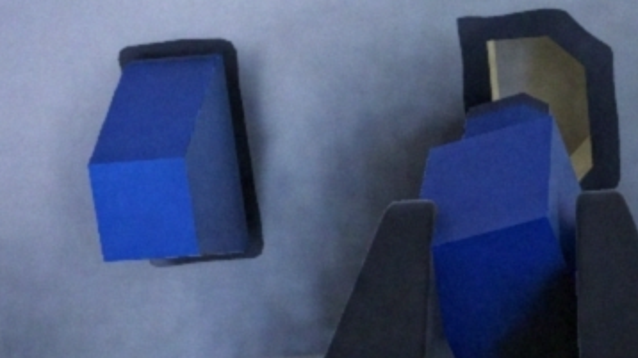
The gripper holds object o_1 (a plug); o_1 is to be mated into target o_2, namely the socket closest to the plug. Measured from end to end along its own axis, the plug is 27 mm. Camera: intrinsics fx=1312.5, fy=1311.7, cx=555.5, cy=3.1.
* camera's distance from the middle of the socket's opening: 13.8 cm
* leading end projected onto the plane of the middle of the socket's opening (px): [532, 150]
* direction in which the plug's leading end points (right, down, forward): [0.02, -0.42, 0.91]

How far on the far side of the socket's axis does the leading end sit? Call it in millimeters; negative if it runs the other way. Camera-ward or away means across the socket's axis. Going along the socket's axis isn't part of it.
+2.9

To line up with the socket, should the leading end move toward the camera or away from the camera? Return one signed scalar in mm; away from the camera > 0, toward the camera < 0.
-2.9
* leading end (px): [531, 166]
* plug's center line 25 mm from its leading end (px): [519, 323]
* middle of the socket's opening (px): [538, 124]

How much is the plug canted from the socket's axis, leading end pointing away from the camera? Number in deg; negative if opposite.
-12

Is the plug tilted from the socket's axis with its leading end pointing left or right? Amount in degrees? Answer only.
right, 1 deg
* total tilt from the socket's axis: 12 deg
